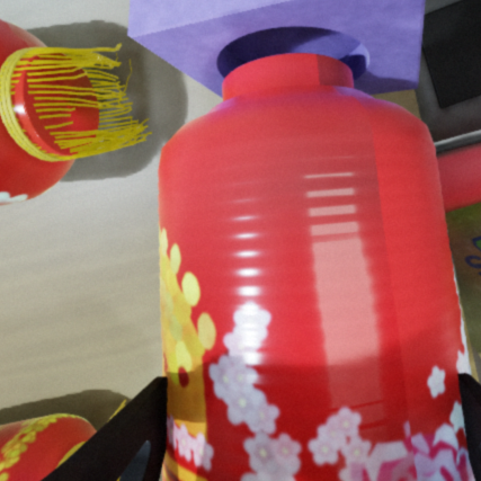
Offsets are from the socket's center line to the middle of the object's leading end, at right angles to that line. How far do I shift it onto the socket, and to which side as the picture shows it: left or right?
2.5 mm to the right
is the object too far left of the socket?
yes
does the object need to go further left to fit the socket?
no
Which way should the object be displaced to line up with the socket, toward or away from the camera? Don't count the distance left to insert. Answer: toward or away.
toward
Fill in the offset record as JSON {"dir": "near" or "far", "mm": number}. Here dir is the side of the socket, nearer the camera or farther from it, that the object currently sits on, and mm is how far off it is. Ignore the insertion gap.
{"dir": "far", "mm": 8.0}
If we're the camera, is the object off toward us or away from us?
away from us
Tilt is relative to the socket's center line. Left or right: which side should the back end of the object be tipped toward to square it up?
Left
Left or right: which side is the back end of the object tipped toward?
Right
